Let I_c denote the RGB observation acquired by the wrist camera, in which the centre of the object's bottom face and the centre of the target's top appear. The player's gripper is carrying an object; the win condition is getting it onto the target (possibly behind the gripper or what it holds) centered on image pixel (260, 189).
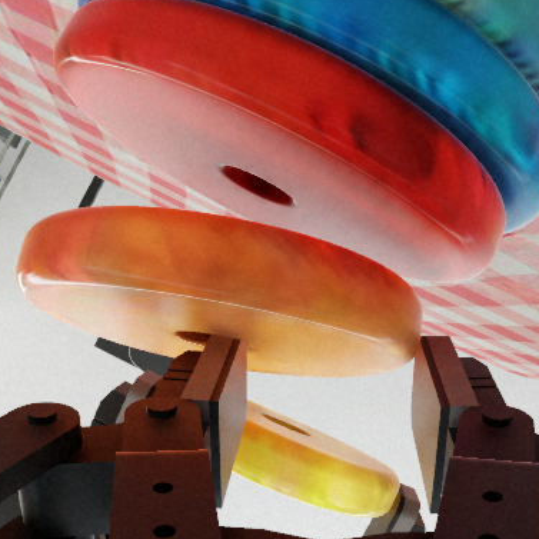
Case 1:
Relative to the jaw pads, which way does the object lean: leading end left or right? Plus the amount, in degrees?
right, 6 degrees

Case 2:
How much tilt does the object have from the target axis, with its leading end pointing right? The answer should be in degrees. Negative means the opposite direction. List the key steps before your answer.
Leading end at [223, 276]
10 mm back along its center line: [215, 319]
If it were straight, that would be at [203, 316]
The difference has a component of 11.8 px right
At about 4.62 px/mm, that's 11.8 / 4.62 = 2.6 mm
Its rear end leans asin(2.6 / 10) = 15° that way, so its leading end points left
Answer: -15

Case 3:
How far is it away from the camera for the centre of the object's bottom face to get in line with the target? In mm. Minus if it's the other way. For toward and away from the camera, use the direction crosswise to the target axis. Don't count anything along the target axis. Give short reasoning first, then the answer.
Leading end at [223, 276], target at [260, 189]
Gap along the axis ≈ 18.2 mm
Pushed straight on, it lands at [258, 202]
Its miss has a component of 12.0 px away from the camera
Scale that way ≈ 0.86 px/mm
Offset = 12.0 / 0.86 = 14.0 mm
Answer: -14.0

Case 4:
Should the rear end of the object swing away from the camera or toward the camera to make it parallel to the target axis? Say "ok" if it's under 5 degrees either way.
away

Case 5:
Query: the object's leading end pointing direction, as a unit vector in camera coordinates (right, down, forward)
[0.14, -0.89, 0.42]

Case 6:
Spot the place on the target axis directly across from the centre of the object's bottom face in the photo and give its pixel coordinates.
[221, 269]

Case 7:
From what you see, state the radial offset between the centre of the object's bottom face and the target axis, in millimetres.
13.9 mm
